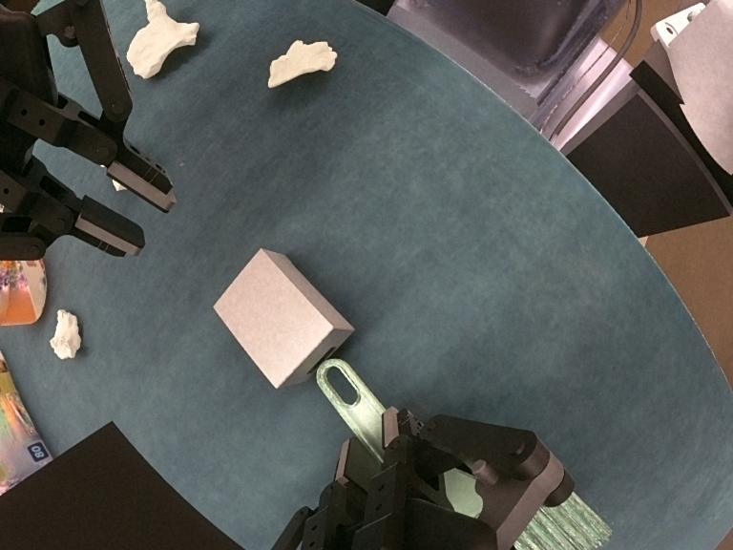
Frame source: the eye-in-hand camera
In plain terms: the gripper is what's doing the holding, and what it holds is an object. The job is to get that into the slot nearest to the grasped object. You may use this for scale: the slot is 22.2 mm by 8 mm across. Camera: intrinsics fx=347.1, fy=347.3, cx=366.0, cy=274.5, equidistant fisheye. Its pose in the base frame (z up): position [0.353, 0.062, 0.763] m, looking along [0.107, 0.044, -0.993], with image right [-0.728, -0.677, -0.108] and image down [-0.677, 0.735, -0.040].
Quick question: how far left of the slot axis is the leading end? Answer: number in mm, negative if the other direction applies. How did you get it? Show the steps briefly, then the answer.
Leading end at (324, 362), slot at (321, 360)
Gap along the axis ≈ 1.4 mm
Pushed straight in, it lands at (322, 361)
Its miss has a component of 0.7 px right
Scale that way ≈ 1.75 px/mm
Offset = 0.7 / 1.75 = 0.4 mm
Answer: -0.4
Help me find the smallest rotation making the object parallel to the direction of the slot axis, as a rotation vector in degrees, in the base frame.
[1, -3, 5]
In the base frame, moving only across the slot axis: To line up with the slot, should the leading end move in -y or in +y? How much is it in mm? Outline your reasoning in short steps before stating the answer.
Move right ≈ -0.4 mm, along [-0.06, -0.95, -0.31]
Move away from the camera ≈ -2.9 mm, along [-0.19, 0.32, -0.93]
y: -0.4 × -0.95 + -2.9 × 0.32 = -0.5 mm
Answer: -y, 0.5 mm
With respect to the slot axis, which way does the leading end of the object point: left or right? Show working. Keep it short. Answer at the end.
Leading end at (324, 362)
30 mm back along its center line: (356, 404)
If it were straight, that would be at (360, 401)
The difference has a component of 5.3 px left
At about 1.79 px/mm, that's 5.3 / 1.79 = 3.0 mm
Its rear end leans asin(3.0 / 30) = 6° that way, so its leading end points right
Answer: Right
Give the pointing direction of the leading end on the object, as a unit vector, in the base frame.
[0.97, -0.09, -0.25]
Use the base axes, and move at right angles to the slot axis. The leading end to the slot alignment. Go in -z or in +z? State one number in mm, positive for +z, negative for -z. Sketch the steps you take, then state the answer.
Move right ≈ -0.4 mm, along [-0.06, -0.95, -0.31]
Move away from the camera ≈ -2.9 mm, along [-0.19, 0.32, -0.93]
z: -0.4 × -0.31 + -2.9 × -0.93 = 2.8 mm
Answer: 2.8
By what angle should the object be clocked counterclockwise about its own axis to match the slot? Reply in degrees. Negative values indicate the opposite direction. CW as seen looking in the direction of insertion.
0
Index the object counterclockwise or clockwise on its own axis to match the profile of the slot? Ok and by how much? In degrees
0°
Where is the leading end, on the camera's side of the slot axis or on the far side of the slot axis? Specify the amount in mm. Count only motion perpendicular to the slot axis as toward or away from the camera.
Hard to tell from this view: somewhere between 1.0 mm to the far side and 12.0 mm to the far side. A closer look or another angle would help.
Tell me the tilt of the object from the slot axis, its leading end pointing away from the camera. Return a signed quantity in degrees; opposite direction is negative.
1
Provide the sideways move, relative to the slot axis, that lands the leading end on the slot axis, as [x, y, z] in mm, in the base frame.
[0.6, -0.5, 2.8]
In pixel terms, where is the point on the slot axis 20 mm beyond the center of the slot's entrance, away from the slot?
(345, 386)
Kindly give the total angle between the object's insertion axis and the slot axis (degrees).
6°
